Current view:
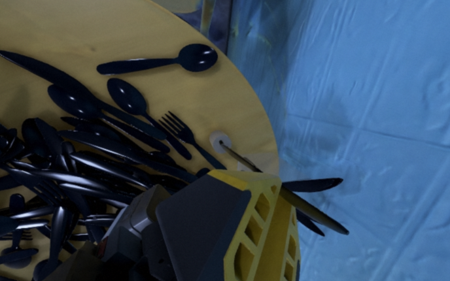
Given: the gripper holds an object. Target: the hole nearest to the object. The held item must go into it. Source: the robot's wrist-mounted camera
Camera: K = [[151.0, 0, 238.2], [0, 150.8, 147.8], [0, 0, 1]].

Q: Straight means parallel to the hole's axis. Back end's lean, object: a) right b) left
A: a
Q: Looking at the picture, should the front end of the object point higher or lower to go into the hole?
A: higher
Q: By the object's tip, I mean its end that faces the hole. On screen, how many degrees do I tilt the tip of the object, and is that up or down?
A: 4.0°, up
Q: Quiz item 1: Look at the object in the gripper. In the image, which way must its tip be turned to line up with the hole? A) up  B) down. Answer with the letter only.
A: A
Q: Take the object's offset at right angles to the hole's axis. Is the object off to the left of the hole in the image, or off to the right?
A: It's off to the left.
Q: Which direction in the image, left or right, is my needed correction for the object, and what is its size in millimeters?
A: Right, 3.0 mm
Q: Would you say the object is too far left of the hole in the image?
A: Yes
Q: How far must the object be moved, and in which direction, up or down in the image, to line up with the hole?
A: 2.3 mm down
